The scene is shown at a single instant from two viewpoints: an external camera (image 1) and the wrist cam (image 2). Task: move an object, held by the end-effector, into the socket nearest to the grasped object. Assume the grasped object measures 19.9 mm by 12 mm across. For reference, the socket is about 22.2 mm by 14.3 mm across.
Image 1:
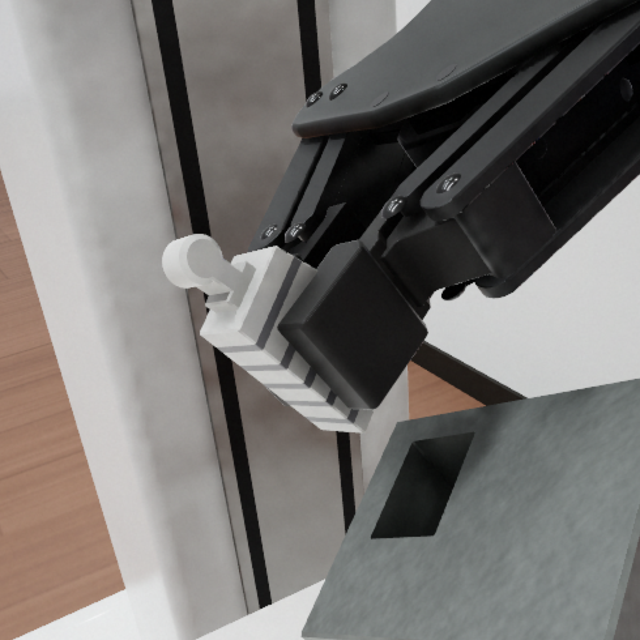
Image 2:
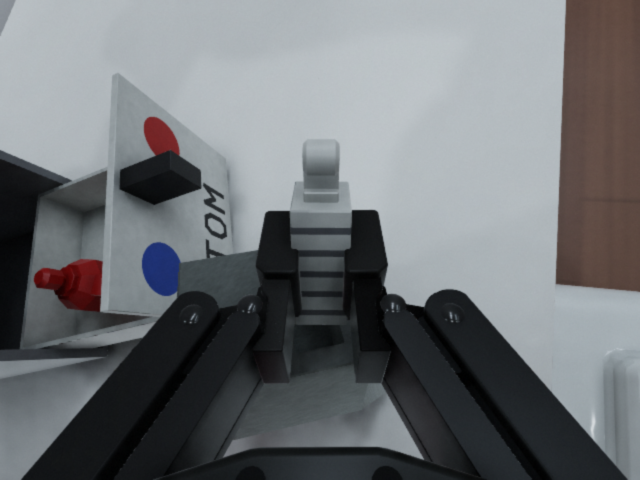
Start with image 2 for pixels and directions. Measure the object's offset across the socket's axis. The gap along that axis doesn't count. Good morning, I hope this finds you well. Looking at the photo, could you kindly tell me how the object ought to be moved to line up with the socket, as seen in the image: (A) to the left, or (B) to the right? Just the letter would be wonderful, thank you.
A
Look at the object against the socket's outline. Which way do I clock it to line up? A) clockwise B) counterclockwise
B
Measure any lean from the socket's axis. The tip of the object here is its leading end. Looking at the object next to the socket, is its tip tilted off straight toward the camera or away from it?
Its tip is tilted off toward the camera.
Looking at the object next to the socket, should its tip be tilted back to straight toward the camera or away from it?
Its tip should be tilted back away from the camera.
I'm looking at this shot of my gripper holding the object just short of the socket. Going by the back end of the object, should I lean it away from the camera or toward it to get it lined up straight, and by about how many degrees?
Toward the camera, 14°
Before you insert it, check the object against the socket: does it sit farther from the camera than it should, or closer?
Closer
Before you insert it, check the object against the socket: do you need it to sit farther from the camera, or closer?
Farther
